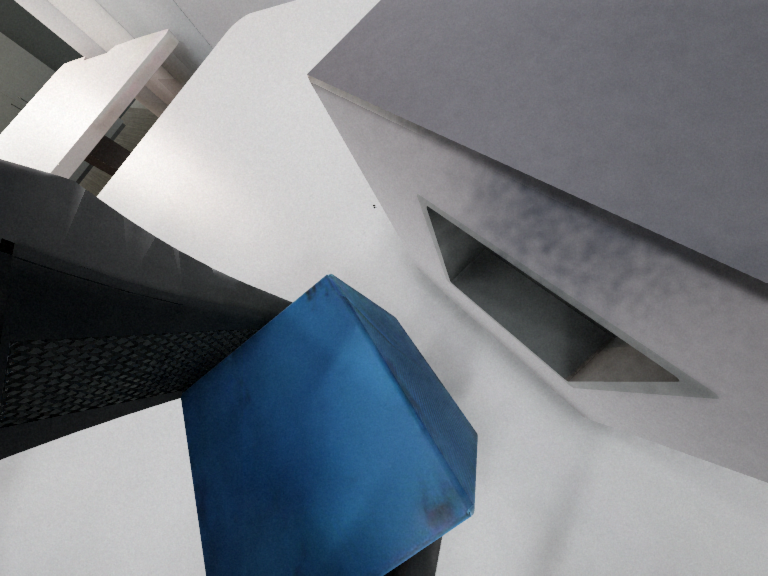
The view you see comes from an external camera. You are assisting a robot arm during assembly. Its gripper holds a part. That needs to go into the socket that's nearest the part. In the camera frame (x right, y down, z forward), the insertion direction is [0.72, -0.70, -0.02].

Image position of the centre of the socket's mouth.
(506, 306)
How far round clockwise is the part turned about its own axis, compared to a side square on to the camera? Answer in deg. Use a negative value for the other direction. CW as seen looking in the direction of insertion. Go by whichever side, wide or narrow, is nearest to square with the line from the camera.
-9
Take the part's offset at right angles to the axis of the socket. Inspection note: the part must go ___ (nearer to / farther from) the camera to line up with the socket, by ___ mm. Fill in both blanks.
Farther from, 2.9 mm
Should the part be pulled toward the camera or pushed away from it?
pushed
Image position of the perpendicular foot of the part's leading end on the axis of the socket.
(429, 379)
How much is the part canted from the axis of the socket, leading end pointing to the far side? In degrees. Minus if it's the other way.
-2
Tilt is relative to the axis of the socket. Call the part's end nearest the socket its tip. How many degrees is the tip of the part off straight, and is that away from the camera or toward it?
2°, toward the camera
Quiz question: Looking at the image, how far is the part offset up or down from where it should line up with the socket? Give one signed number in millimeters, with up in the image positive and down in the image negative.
+5.1 mm
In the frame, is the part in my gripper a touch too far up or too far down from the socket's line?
up
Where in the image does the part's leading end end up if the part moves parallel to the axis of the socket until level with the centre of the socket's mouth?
(494, 291)
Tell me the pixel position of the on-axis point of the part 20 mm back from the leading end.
(360, 407)
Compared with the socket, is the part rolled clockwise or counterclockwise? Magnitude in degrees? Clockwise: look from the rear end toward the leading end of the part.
1 degree clockwise
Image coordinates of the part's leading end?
(415, 366)
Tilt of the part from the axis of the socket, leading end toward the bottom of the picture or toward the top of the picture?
Down
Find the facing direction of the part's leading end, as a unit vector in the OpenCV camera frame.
[0.78, -0.62, -0.09]
